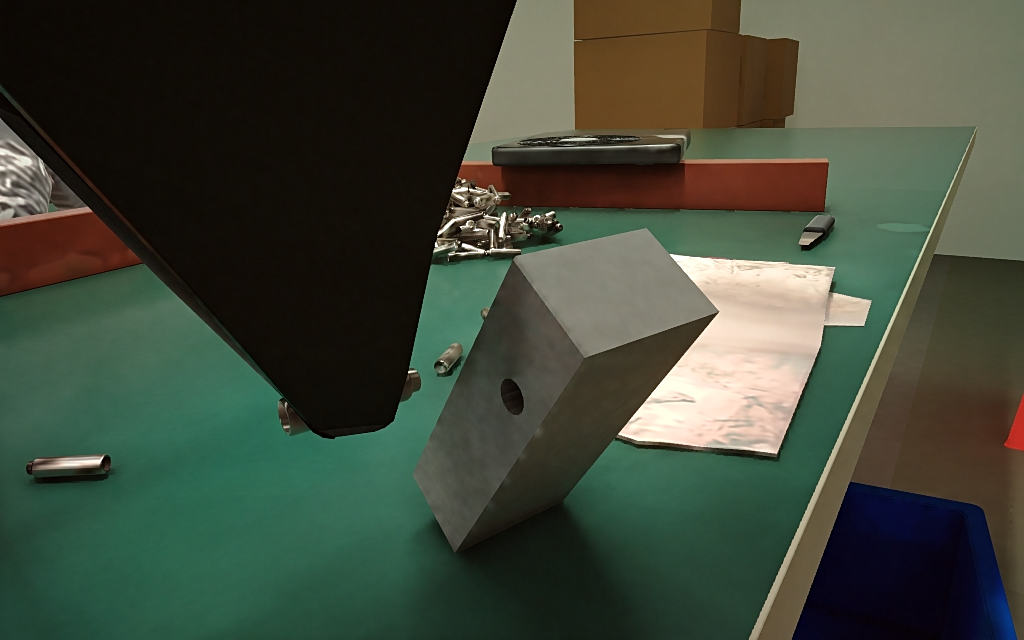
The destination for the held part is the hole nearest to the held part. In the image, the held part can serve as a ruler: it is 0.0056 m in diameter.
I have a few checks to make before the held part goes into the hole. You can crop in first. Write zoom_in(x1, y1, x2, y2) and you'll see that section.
zoom_in(170, 190, 550, 570)
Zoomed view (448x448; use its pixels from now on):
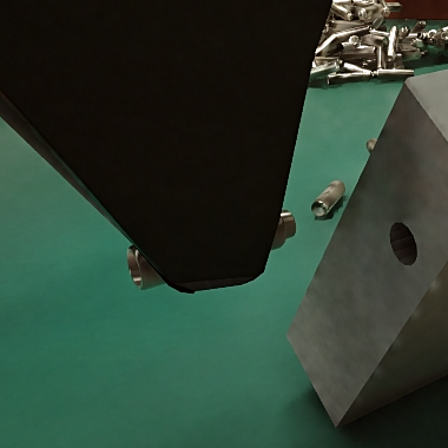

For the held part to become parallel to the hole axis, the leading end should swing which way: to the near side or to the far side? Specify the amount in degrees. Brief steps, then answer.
If it were straight, the held part would be seen about 64° from end-on
It's seen about 65° from end-on
Its rear end leans 65 - 64 = 1° to the far side, so its leading end points to the near side
=> Far side, 1 degree

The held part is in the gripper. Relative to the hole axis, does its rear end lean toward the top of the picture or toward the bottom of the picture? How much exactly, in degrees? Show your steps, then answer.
Leading end at (290, 222)
20 mm back along its center line: (142, 266)
If it were straight, that would be at (144, 267)
The difference has a component of 1.8 px toward the top of the picture
At about 8.4 px/mm, that's 1.8 / 8.4 = 0.2 mm
Its rear end leans asin(0.2 / 20) = 1° that way, so its leading end points toward the bottom of the picture
=> Up, 1 degree

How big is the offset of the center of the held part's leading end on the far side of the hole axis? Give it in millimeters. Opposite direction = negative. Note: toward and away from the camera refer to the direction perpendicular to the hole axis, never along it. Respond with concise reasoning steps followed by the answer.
Leading end at (290, 222), hole at (403, 244)
Gap along the axis ≈ 18.7 mm
Pushed straight in, it lands at (402, 188)
Its miss has a component of 17.0 px to the near side
Scale that way ≈ 3.72 px/mm
Offset = 17.0 / 3.72 = 4.6 mm
=> -4.6

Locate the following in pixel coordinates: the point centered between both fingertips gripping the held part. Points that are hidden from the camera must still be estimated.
(142, 263)

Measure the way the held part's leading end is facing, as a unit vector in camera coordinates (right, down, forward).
[0.81, -0.22, 0.55]
